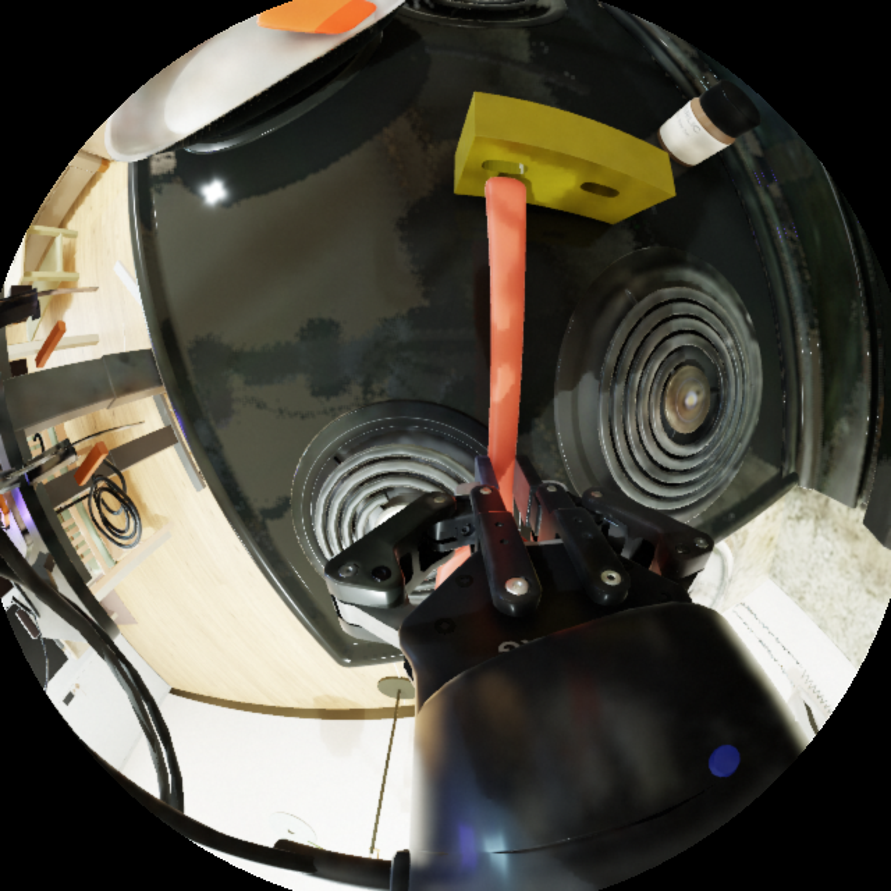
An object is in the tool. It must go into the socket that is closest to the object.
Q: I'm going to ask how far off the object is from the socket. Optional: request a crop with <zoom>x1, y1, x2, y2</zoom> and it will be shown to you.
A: <zoom>390, 50, 610, 270</zoom>
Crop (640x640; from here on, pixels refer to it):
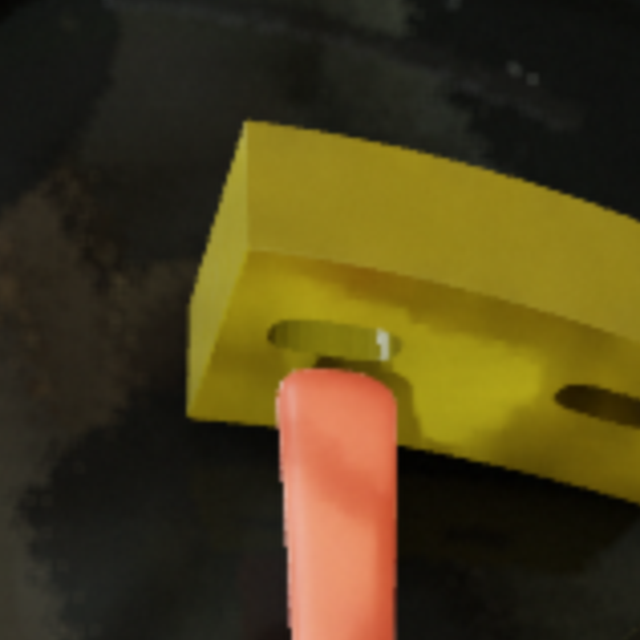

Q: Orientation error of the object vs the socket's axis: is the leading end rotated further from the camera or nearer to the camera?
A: Nearer

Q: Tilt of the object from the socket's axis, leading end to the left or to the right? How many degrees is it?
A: 1 degree left

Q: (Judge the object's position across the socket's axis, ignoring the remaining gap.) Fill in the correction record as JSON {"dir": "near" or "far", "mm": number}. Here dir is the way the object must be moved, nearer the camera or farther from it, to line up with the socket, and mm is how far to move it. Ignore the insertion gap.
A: {"dir": "far", "mm": 2.4}

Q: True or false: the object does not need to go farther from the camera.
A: False
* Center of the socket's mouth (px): [335, 340]
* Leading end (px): [335, 375]
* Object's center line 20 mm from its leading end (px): [339, 475]
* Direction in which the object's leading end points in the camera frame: [0.00, -0.94, -0.34]
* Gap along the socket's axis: 9.3 mm
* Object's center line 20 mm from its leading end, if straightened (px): [337, 473]
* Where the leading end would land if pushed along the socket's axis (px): [334, 333]
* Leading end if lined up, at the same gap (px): [336, 381]
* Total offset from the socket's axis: 2.5 mm
